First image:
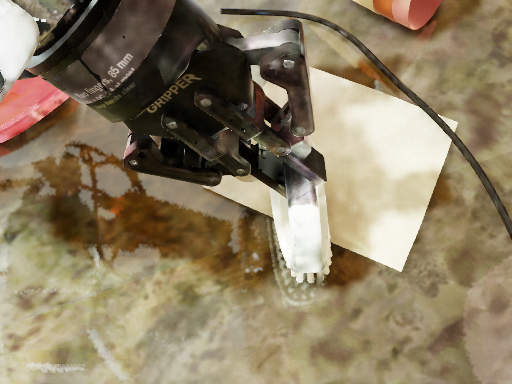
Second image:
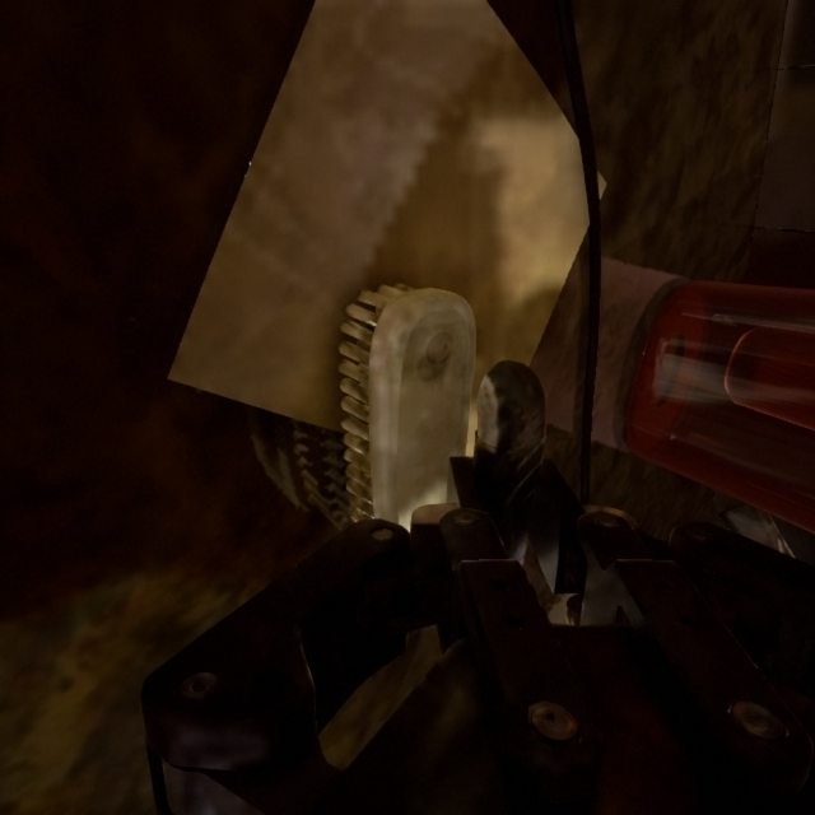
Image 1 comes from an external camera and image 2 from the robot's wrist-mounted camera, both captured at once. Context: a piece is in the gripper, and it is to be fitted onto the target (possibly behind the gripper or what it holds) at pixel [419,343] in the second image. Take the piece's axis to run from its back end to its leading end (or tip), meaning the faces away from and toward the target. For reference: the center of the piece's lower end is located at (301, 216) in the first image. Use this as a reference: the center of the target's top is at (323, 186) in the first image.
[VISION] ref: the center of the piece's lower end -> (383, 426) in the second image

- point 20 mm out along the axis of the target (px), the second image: (459, 357)
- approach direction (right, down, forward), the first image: [0.01, 0.52, 0.86]
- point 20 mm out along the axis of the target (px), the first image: (326, 171)
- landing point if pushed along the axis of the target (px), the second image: (377, 423)
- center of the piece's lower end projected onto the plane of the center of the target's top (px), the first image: (301, 219)
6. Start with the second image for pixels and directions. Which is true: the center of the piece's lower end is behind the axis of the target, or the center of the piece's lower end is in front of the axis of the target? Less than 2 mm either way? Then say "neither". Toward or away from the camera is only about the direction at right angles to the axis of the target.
in front
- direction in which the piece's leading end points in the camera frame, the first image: [0.03, 0.53, 0.85]
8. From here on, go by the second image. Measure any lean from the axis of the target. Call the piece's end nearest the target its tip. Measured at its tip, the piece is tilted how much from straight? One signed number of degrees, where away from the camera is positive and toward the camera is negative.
+2°
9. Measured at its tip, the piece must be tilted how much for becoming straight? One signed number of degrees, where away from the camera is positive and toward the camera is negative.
-2°
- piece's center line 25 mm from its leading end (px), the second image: (430, 451)
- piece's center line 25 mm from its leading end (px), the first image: (302, 199)
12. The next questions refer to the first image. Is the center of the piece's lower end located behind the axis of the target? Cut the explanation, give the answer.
no
